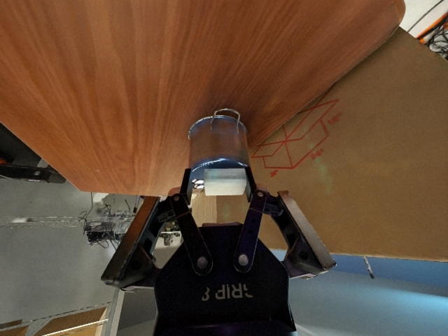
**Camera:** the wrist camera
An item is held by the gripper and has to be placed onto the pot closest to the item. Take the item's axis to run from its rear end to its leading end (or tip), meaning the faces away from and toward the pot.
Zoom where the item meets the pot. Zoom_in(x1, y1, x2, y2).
zoom_in(160, 90, 310, 240)
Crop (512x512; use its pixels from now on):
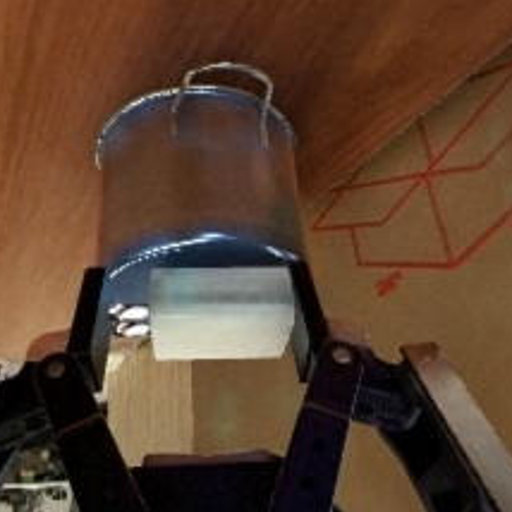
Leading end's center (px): (218, 287)
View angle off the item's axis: 59°
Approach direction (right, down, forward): [-0.06, -0.89, 0.44]
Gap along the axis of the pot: 5.5 mm
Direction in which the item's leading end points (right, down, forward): [-0.04, -0.83, 0.55]
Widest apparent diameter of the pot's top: 207 px
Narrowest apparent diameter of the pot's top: 83 px
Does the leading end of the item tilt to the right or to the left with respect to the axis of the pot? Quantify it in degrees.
1° right
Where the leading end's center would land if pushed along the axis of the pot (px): (217, 274)
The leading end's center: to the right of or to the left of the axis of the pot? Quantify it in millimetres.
5.0 mm right
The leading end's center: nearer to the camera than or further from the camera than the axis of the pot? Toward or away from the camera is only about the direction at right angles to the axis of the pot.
Nearer
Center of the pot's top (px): (205, 294)
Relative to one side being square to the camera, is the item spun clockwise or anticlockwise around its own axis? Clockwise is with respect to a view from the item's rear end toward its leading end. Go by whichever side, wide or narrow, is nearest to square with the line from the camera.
Clockwise
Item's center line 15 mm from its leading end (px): (219, 323)
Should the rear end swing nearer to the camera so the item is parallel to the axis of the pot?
No
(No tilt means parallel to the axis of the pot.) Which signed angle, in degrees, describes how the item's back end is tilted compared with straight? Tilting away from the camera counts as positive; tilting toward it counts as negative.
-7°
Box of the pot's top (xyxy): [100, 244, 307, 328]
